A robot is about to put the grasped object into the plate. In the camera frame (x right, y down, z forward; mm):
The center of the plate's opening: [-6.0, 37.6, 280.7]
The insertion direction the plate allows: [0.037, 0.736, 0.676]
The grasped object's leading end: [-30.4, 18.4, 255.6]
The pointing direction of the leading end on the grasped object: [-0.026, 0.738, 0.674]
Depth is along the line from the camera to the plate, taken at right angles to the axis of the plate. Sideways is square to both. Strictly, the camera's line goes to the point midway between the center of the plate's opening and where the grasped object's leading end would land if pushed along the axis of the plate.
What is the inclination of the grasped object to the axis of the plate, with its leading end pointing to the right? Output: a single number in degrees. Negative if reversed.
-4

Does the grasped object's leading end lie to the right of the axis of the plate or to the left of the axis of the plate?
Left

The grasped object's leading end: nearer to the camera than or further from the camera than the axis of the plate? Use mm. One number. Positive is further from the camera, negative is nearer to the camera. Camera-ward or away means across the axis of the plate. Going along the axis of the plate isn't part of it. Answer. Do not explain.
-2
